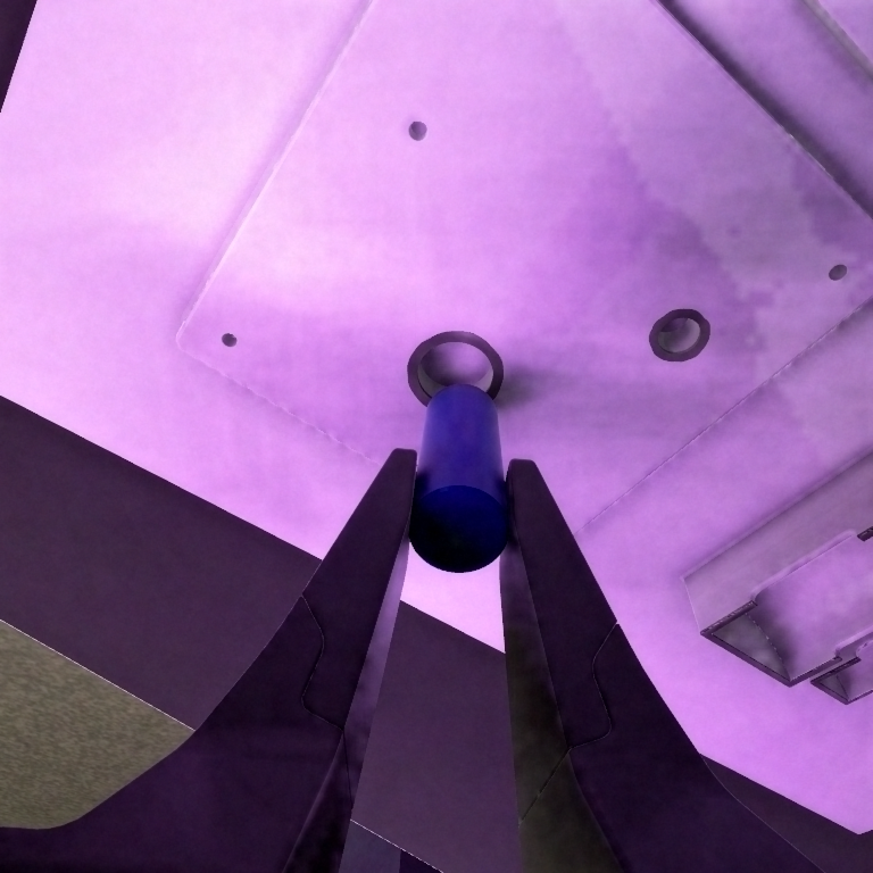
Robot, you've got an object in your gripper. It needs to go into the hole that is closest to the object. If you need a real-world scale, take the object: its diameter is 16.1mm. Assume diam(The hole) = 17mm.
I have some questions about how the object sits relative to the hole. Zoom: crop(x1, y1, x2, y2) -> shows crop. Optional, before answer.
crop(220, 330, 680, 790)
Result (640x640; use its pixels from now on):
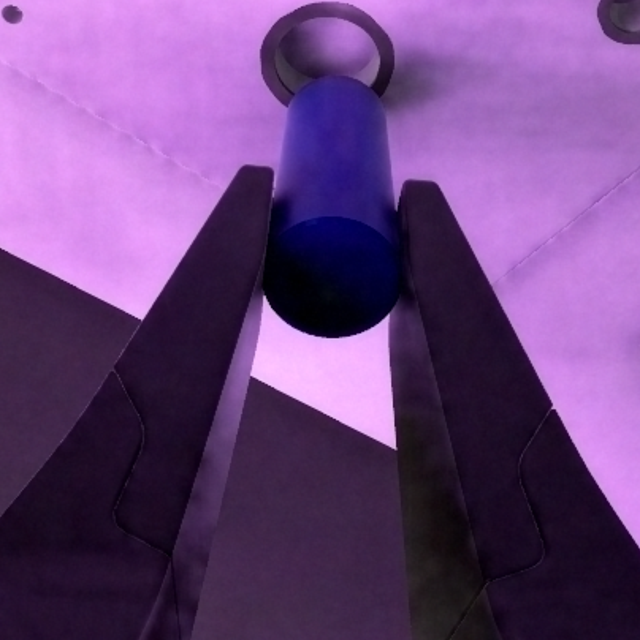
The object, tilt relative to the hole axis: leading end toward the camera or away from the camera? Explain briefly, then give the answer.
If it were straight, the object would be seen about 35° from end-on
It's seen about 22° from end-on
Its back end leans 35 - 22 = 13° toward the camera, so its leading end points away from the camera
=> away
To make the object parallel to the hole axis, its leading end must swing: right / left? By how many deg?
0 deg
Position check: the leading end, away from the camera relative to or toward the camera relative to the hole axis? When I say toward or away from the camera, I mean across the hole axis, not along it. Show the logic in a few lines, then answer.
Leading end at (335, 121), hole at (327, 63)
Gap along the axis ≈ 7.5 mm
Pushed straight in, it lands at (336, 95)
Its miss has a component of 31.8 px away from the camera
Scale that way ≈ 5.11 px/mm
Offset = 31.8 / 5.11 = 6.2 mm
=> away
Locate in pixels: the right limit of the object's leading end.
(386, 123)
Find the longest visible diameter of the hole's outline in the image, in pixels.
105 px
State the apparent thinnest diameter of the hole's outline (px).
89 px
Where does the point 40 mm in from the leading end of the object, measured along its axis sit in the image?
(333, 241)
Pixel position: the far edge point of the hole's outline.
(325, 107)
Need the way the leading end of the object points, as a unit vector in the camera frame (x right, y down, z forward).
[0.04, -0.39, 0.92]
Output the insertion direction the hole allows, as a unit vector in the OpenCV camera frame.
[0.04, -0.60, 0.80]
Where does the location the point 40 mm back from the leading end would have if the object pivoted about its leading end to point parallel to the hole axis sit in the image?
(331, 304)
